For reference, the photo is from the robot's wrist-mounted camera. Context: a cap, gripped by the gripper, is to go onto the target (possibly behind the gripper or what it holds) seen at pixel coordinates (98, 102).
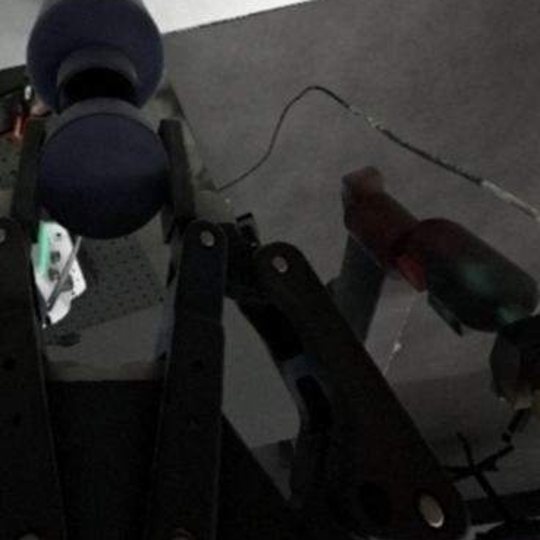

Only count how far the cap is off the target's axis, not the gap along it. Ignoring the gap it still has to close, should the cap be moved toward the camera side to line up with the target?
Yes

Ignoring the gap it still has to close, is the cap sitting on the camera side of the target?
No

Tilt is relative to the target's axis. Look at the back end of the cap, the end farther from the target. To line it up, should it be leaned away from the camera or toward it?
Away
